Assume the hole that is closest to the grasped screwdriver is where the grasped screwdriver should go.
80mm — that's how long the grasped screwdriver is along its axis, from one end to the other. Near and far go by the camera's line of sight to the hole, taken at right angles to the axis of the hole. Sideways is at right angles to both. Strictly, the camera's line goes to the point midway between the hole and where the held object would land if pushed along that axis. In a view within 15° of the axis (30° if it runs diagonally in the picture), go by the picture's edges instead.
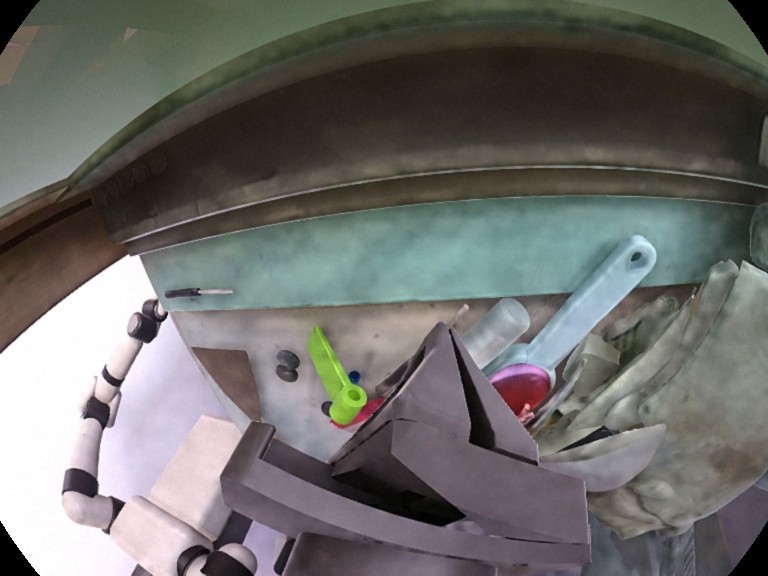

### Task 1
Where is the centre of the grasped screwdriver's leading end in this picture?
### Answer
(380, 390)

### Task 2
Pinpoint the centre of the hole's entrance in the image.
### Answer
(354, 395)

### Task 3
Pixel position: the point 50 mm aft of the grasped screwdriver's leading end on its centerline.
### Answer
(435, 349)

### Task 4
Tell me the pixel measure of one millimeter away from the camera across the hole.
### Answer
1.2

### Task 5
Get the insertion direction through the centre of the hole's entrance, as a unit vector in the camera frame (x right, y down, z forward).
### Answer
[-0.42, 0.76, 0.50]

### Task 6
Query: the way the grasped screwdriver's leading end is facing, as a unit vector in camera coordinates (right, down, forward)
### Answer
[-0.54, 0.61, 0.58]

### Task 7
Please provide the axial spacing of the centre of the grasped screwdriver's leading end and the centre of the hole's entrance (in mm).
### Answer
21.2 mm

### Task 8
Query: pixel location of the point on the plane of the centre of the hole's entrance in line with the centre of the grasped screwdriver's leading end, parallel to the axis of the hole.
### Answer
(366, 407)

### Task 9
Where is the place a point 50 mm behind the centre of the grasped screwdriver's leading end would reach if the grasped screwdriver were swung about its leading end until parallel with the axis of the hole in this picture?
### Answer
(421, 333)

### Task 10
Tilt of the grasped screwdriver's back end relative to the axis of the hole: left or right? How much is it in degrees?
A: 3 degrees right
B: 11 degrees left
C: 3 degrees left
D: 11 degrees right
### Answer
D

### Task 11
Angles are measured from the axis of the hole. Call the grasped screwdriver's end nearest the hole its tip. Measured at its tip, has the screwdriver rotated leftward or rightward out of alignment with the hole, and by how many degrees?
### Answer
Leftward, 11°

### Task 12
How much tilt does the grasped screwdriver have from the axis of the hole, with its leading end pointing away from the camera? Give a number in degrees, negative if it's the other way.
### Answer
4

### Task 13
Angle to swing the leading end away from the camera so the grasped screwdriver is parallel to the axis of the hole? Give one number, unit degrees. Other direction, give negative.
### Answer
-4

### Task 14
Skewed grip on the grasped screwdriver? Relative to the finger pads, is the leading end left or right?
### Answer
left

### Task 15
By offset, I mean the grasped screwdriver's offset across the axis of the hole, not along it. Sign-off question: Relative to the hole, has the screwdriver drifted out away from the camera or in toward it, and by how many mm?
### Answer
In toward the camera, 2.6 mm

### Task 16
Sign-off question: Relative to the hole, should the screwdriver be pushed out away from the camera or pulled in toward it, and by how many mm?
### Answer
Out away from the camera, 2.6 mm
